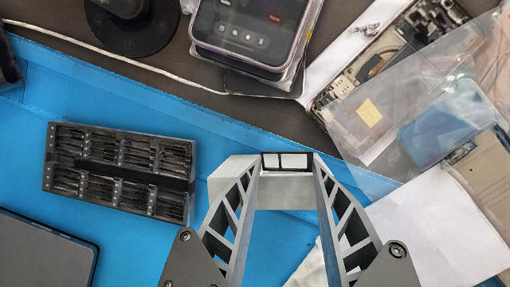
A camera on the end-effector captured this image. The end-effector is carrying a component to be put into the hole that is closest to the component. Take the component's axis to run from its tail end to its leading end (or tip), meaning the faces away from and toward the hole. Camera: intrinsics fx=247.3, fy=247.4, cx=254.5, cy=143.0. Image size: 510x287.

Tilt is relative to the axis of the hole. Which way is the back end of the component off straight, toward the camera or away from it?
Toward the camera, by 21°.
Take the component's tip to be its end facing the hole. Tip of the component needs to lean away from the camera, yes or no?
No
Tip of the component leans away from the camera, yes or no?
Yes
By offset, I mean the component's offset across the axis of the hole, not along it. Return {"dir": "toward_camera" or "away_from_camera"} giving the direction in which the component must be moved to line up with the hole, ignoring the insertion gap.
{"dir": "away_from_camera"}
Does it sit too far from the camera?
No.
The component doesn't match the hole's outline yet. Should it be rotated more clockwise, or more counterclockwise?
It should be rotated more counterclockwise.
